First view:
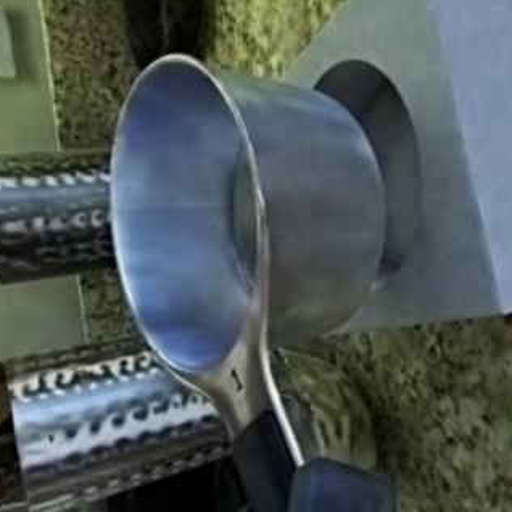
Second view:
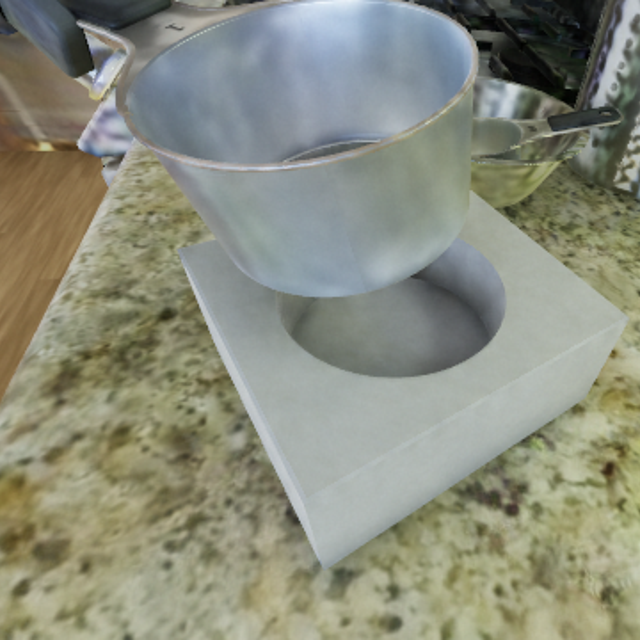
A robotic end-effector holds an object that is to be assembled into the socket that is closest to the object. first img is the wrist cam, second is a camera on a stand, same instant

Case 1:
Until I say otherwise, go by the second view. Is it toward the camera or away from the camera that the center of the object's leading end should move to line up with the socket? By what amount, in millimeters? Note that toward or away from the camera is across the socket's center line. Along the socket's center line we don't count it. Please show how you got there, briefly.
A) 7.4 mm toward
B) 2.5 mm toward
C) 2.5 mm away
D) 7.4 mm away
The second view: leading end at (349, 207), socket at (395, 286)
The first view: leading end at (298, 216), socket at (347, 180)
Let g be the gap along the axis, d the offset away from the second view's camera, and s the offset to the right in the second view
s ≈ -15.3 mm
In the second view it looks 25.6 mm out along the axis: 0.74 g + 0.67 d + 0.04 s = 25.6
In the first view it looks 10.7 mm across the axis (down is positive): 0.97 d - 0.23 s = 10.7
Solving: g = 28.7 mm, d = 7.4 mm
Final answer: A
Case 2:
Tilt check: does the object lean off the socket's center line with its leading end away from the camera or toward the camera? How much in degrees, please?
away, 6 degrees
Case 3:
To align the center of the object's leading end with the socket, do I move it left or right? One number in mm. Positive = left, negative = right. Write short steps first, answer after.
Leading end at (349, 207), socket at (395, 286)
Gap along the axis ≈ 28.7 mm
Pushed straight in, it lands at (353, 273)
Its miss has a component of 41.5 px left
Scale that way ≈ 2.71 px/mm
Offset = 41.5 / 2.71 = 15.3 mm
Final answer: -15.3
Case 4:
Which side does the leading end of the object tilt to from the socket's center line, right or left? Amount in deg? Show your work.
Leading end at (349, 207)
50 mm back along its center line: (301, 46)
If it were straight, that would be at (340, 38)
The difference has a component of 37.6 px left
At about 4.18 px/mm, that's 37.6 / 4.18 = 9.0 mm
Its rear end leans asin(9.0 / 50) = 10° that way, so its leading end points right
Final answer: right, 10 degrees
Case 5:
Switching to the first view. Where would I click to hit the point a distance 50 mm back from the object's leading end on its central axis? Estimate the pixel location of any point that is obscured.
(156, 222)
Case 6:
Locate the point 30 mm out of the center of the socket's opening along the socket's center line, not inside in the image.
(275, 185)
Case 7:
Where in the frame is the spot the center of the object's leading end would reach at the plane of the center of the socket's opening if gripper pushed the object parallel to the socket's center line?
(369, 208)
